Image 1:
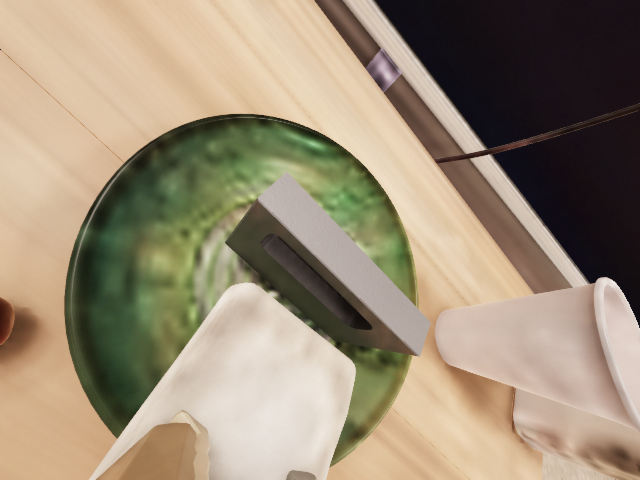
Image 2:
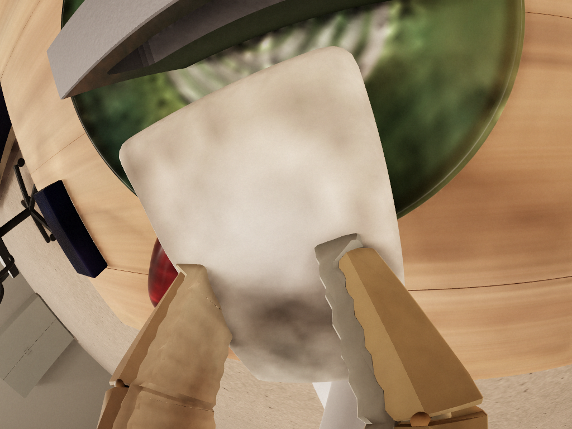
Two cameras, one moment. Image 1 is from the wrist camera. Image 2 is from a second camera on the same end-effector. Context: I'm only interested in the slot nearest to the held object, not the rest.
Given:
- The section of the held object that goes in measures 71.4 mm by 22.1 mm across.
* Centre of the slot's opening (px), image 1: (316, 286)
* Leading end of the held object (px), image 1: (301, 325)
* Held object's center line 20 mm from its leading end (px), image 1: (278, 371)
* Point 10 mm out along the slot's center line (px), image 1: (306, 302)
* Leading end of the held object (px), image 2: (216, 92)
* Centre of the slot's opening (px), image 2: (202, 23)
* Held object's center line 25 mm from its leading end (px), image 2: (250, 177)
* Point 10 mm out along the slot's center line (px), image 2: (212, 53)
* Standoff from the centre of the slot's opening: 21.8 mm
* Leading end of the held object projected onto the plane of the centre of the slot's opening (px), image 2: (192, 19)
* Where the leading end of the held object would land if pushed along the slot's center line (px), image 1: (326, 287)
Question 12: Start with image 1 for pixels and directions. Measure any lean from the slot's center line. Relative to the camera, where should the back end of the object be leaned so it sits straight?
Away from the camera
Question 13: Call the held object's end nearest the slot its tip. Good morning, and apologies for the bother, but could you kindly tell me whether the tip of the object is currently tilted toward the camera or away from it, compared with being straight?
Away
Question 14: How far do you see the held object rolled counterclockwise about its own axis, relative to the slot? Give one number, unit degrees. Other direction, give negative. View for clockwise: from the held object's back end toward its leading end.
-8
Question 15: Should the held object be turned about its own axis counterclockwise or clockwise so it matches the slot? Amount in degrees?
8° counterclockwise
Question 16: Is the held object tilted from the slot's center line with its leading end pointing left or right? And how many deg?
6° left
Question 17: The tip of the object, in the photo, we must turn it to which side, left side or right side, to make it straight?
right
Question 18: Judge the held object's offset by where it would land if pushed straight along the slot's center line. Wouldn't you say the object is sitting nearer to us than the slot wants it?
Yes
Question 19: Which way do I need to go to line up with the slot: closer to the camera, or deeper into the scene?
Deeper into the scene.
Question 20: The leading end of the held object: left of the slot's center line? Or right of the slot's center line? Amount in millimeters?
4.1 mm right
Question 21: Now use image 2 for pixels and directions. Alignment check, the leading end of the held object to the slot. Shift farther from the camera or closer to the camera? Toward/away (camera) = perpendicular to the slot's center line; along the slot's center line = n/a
Farther
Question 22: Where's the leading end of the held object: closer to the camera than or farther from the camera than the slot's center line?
Closer
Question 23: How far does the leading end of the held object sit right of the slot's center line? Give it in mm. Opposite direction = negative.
-2.3
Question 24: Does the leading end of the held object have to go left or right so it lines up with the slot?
Right
